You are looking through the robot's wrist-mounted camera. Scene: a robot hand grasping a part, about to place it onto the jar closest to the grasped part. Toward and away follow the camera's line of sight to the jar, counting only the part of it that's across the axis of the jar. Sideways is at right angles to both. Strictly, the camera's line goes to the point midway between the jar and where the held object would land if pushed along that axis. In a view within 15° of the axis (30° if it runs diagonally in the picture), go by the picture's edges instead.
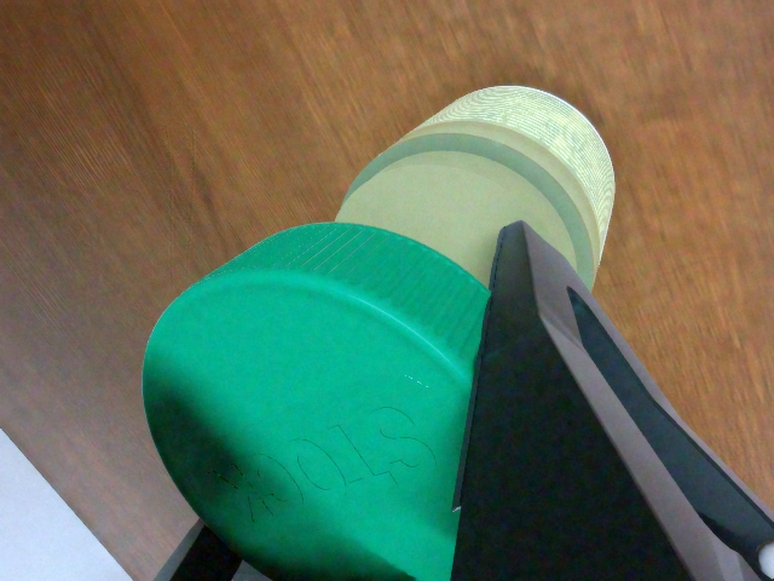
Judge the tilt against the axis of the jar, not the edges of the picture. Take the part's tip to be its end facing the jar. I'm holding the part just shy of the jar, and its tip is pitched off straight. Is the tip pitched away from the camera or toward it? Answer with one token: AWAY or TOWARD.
AWAY

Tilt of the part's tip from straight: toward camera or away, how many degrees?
Away, 7°

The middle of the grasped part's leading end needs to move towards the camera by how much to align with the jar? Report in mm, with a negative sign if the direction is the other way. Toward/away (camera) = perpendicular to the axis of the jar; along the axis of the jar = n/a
2.9

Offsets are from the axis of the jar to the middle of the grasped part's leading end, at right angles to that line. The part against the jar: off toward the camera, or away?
away
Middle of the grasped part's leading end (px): (362, 397)
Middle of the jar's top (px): (438, 288)
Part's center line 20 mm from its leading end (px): (309, 471)
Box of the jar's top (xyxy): [327, 164, 570, 389]
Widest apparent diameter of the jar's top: 257 px
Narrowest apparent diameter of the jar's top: 208 px
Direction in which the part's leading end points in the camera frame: [0.37, -0.40, 0.84]
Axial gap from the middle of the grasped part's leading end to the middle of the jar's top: 37.3 mm
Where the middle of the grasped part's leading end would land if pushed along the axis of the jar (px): (432, 296)
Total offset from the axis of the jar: 2.9 mm
